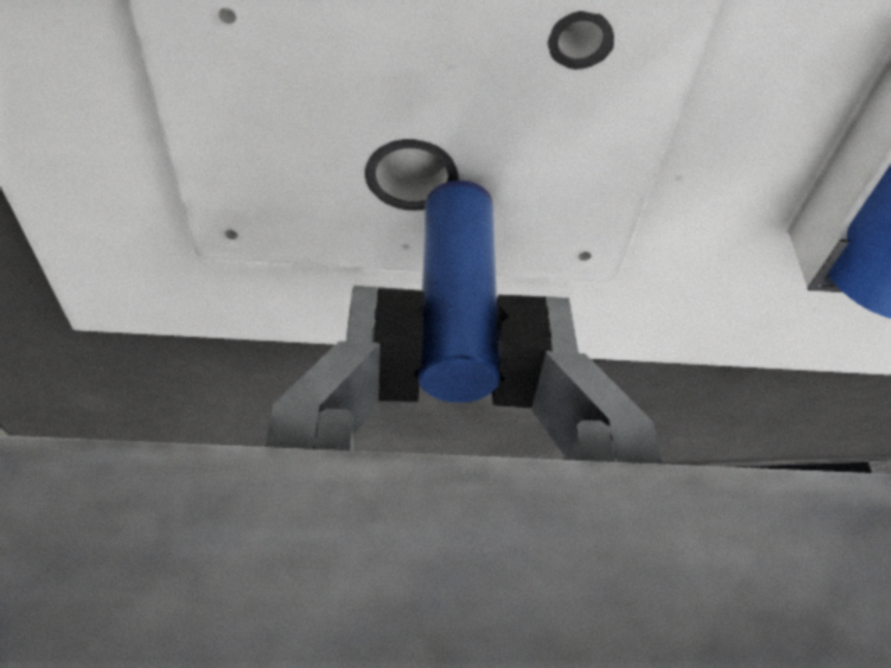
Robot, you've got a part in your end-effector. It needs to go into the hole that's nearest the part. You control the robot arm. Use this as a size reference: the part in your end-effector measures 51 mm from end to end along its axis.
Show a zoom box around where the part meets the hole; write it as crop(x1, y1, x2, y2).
crop(290, 40, 630, 380)
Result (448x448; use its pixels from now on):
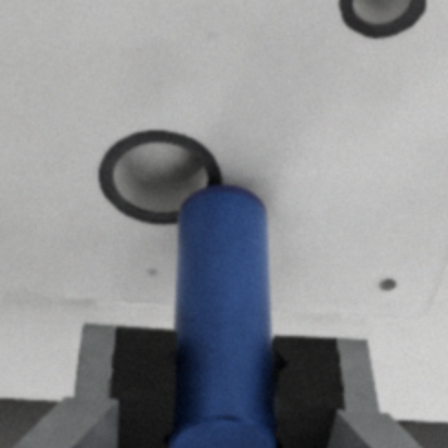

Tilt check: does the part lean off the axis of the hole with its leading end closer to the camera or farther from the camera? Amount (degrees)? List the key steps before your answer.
Leading end at (222, 217)
30 mm back along its center line: (222, 345)
If it were straight, that would be at (222, 347)
The difference has a component of 2.7 px closer to the camera
At about 3.91 px/mm, that's 2.7 / 3.91 = 0.7 mm
Its rear end leans asin(0.7 / 30) = 1° that way, so its leading end points farther from the camera
So: Farther, 1 deg

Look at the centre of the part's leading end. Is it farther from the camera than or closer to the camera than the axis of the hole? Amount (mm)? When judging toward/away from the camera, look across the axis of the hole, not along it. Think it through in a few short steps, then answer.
Leading end at (222, 217), hole at (160, 179)
Gap along the axis ≈ 3.0 mm
Pushed straight in, it lands at (223, 205)
Its miss has a component of 23.2 px farther from the camera
Scale that way ≈ 4.2 px/mm
Offset = 23.2 / 4.2 = 5.5 mm
So: Farther, 5.5 mm

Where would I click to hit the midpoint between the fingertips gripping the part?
(221, 354)

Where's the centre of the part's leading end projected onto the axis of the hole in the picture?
(159, 191)

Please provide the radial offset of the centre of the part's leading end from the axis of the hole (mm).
12.6 mm
